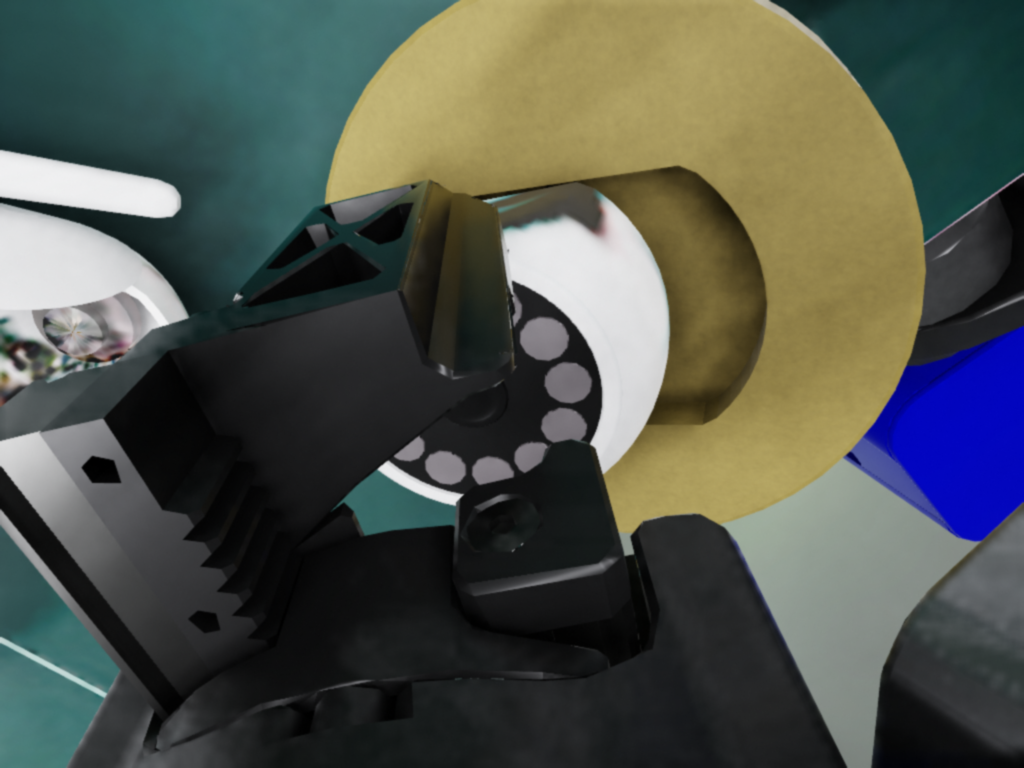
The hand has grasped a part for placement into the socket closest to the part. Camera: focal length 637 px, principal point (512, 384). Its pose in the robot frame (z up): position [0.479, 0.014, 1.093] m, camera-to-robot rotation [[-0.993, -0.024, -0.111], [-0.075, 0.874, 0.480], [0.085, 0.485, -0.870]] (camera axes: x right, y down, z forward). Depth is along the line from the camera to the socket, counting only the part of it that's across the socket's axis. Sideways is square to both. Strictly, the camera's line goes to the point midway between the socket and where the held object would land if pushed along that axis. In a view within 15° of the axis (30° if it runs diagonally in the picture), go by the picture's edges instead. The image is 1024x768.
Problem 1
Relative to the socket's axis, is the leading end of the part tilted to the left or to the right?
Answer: left
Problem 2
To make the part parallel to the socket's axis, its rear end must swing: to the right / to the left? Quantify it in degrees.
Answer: left, 8°
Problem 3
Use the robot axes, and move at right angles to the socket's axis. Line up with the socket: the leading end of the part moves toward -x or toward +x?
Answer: -x
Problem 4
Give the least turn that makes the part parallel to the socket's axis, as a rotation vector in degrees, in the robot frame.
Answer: [-3, 11, 0]
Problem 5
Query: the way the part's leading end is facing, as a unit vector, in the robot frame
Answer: [-0.22, -0.05, -0.97]
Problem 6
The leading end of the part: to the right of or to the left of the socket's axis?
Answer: left
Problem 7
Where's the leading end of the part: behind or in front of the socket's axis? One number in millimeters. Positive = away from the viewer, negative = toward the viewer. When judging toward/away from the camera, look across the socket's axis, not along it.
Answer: +11
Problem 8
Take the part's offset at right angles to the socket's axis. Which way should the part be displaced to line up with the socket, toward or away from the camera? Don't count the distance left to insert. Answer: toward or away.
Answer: toward
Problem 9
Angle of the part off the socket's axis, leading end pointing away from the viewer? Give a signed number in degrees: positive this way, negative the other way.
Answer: +7
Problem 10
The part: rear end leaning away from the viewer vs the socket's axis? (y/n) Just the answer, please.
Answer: no
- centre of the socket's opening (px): (580, 315)
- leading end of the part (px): (493, 331)
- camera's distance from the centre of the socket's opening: 15.5 cm
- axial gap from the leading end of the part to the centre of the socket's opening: 9 mm
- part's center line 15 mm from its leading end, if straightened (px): (469, 362)
